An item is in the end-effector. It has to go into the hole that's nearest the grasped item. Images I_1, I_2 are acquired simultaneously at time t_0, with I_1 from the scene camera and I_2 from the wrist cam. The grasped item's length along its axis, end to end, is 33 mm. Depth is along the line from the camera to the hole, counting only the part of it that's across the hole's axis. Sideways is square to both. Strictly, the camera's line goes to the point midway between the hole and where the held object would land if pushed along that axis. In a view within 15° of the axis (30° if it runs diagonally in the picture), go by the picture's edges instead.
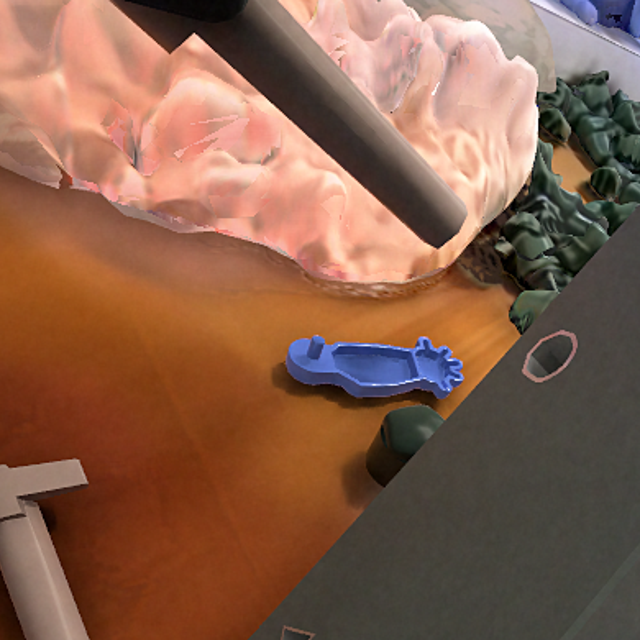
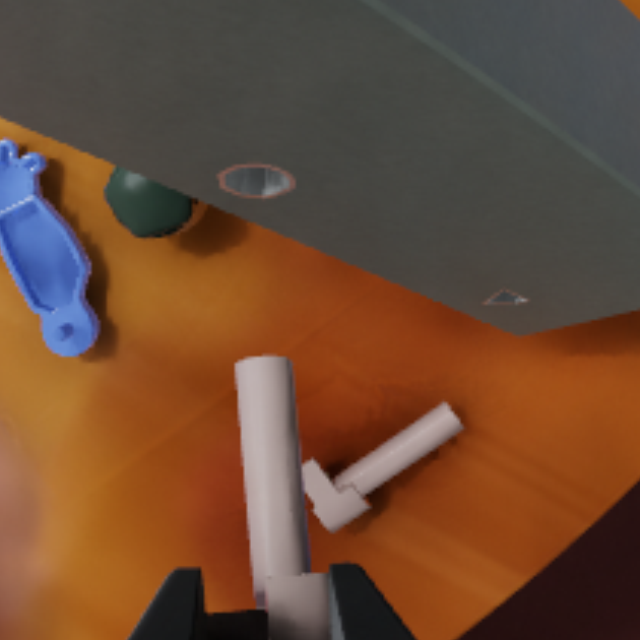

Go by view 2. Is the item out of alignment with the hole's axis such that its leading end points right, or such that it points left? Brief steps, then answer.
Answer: Leading end at (263, 363)
20 mm back along its center line: (278, 545)
If it were straight, that would be at (254, 545)
The difference has a component of 24.3 px right
At about 9.47 px/mm, that's 24.3 / 9.47 = 2.6 mm
Its back end leans asin(2.6 / 20) = 7° that way, so its leading end points left
Answer: Left

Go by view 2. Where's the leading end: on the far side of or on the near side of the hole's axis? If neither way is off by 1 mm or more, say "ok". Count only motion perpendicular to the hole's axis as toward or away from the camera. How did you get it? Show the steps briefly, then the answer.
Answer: View 2: leading end at (263, 363), hole at (256, 181)
View 1: leading end at (445, 226), hole at (549, 355)
Let g be the gap along the axis, d the offset away from view 2's camera, and s the offset to the right in view 2
s ≈ 1.9 mm
In view 2 it looks 19.8 mm out along the axis: 0.9 g + 0.43 d = 19.8
In view 1 it looks 0.8 mm across the axis (right is positive): -0.81 d - 0.58 s = 0.8
Solving: g = 23.1 mm, d = -2.3 mm
Answer: Near side

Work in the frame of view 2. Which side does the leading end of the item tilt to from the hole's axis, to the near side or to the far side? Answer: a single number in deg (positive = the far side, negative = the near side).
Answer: -1

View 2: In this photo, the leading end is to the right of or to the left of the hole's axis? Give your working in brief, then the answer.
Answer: Leading end at (263, 363), hole at (256, 181)
Gap along the axis ≈ 23.1 mm
Pushed straight in, it lands at (272, 173)
Its miss has a component of 16.2 px right
Scale that way ≈ 8.43 px/mm
Offset = 16.2 / 8.43 = 1.9 mm
Answer: Right

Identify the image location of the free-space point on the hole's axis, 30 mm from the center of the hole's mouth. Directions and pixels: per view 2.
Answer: (242, 428)

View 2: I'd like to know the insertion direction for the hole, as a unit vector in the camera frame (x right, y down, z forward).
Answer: [0.05, -0.94, 0.33]

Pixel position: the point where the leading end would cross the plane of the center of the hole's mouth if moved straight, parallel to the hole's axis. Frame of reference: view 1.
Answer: (561, 360)
